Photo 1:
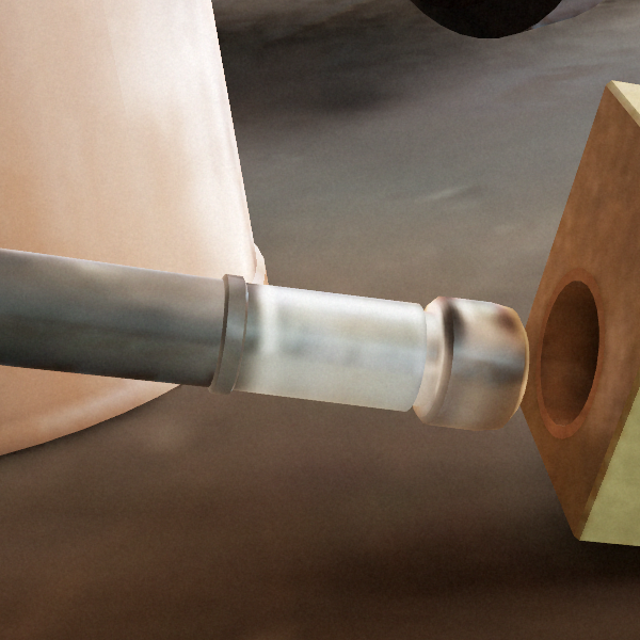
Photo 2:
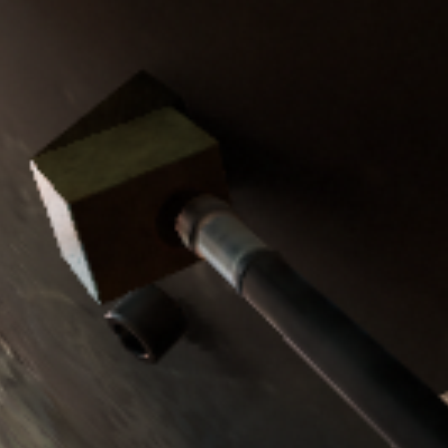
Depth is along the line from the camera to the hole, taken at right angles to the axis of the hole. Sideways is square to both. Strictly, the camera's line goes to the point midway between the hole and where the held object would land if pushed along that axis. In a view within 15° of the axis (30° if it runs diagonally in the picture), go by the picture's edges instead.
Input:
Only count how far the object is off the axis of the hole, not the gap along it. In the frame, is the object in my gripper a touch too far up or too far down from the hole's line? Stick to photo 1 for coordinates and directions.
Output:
down
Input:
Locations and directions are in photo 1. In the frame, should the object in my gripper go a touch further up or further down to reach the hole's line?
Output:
up
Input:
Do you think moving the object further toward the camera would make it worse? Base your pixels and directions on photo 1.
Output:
Yes
